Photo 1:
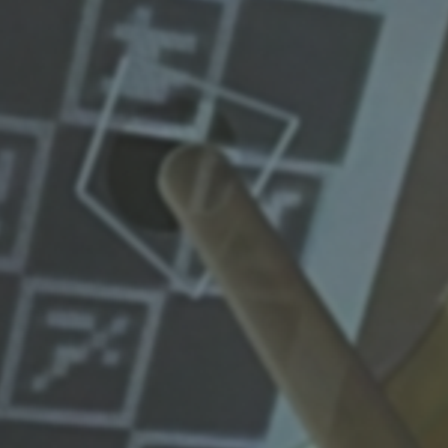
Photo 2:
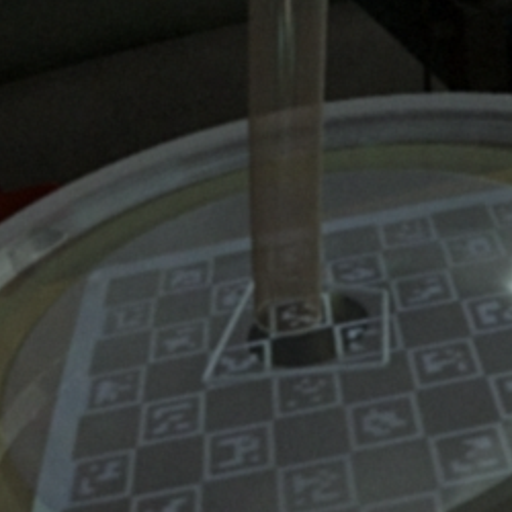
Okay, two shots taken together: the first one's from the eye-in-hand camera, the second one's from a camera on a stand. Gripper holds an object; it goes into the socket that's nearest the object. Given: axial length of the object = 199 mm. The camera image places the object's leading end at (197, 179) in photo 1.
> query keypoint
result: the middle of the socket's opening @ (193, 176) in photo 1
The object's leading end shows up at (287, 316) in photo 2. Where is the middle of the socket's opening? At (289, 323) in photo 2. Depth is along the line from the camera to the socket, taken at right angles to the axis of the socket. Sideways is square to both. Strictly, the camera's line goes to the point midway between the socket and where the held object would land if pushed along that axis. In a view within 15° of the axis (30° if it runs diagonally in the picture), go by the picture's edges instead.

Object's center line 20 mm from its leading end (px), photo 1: (261, 281)
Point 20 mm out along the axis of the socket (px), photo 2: (243, 112)
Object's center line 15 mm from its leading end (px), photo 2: (285, 158)
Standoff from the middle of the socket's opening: 0.7 mm
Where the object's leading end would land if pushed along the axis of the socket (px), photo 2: (289, 323)
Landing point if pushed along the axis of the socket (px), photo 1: (193, 175)

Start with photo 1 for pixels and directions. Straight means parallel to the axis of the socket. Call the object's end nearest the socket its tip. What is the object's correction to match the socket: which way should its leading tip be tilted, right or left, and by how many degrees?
Left, 5 degrees

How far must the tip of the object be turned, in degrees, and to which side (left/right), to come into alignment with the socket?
5 degrees, left

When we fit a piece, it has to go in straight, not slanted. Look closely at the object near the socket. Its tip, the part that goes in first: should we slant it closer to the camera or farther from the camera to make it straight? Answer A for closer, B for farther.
A

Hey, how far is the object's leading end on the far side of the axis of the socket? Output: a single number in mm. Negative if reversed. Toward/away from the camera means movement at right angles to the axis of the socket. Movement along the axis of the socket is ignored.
-0.1
